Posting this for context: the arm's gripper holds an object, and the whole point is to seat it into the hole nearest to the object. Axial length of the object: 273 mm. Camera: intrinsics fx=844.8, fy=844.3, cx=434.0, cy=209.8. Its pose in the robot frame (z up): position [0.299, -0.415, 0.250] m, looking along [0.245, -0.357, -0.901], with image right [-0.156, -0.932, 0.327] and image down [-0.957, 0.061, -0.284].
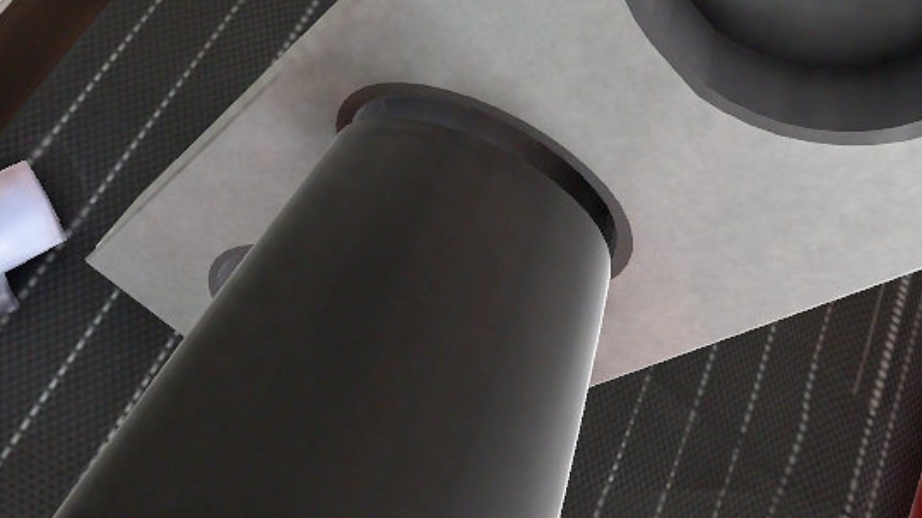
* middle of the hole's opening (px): (479, 194)
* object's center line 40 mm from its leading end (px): (367, 445)
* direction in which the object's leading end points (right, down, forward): [0.32, -0.63, 0.71]
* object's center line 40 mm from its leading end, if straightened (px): (375, 450)
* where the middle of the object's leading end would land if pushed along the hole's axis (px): (486, 176)
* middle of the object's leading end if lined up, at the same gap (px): (462, 235)
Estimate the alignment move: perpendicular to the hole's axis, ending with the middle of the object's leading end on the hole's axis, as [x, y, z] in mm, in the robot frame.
[-1.7, 0.1, -3.7]
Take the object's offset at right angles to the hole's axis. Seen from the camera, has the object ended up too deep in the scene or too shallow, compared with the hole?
Too shallow
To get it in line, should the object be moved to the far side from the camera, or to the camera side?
To the far side from the camera, 4.1 mm.
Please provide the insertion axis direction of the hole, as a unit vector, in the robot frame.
[0.74, -0.57, -0.36]
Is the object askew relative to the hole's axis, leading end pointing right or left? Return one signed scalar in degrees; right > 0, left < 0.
1
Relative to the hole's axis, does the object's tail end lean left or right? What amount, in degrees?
left, 1°
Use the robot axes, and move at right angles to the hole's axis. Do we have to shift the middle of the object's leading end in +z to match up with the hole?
no
